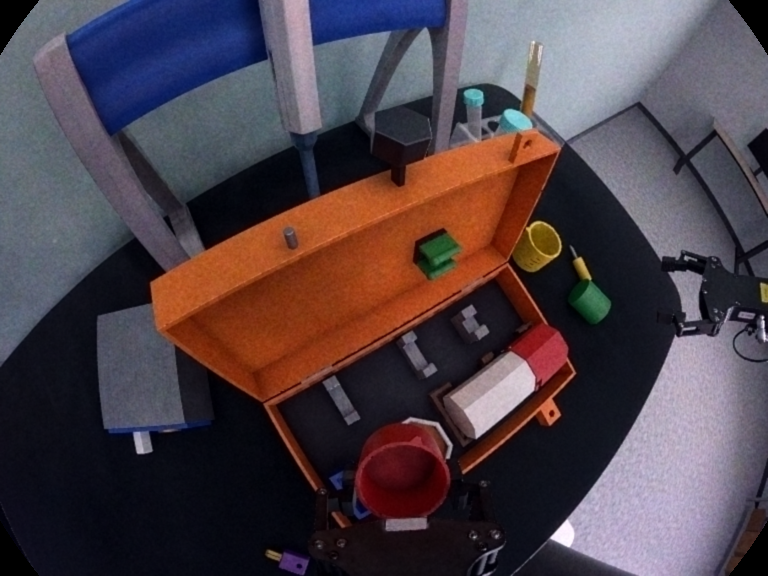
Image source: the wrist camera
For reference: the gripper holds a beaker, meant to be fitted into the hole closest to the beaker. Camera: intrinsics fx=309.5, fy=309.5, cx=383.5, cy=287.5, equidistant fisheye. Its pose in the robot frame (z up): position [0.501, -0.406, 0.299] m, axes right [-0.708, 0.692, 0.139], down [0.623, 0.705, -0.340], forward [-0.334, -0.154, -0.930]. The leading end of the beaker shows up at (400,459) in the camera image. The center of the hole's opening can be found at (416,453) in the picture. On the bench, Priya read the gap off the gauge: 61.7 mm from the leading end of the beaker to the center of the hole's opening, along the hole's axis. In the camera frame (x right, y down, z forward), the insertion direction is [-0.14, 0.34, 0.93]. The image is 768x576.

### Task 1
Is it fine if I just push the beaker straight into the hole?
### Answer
No. Swing the beaker's back end 9° right and 10° up in the image, pivoting on its leading end. Shift the beaker 27.0 mm right and 8.6 mm down in the image. Then push it straight in.
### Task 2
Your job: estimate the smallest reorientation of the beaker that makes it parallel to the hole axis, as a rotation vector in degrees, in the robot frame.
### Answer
[1, -14, 0]
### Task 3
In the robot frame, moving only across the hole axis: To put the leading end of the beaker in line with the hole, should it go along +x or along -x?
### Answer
-x
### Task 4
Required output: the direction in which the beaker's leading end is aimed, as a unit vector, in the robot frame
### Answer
[-0.24, -0.02, -0.97]
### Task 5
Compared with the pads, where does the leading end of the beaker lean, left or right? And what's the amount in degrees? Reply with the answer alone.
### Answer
0°
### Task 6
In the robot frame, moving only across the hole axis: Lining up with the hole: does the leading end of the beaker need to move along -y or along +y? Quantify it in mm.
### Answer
25.0 mm +y
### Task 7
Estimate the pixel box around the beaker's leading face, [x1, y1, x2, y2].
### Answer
[361, 423, 439, 492]
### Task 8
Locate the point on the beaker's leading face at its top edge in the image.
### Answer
(400,422)
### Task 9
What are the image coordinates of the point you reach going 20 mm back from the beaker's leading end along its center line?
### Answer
(401,470)
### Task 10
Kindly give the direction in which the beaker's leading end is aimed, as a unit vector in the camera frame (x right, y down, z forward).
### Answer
[0.02, 0.17, 0.98]
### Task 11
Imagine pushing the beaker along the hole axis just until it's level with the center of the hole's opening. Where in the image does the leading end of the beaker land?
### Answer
(387,446)
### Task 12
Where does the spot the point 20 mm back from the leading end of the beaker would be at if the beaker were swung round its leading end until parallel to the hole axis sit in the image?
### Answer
(406,465)
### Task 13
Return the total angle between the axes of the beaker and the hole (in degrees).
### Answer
14
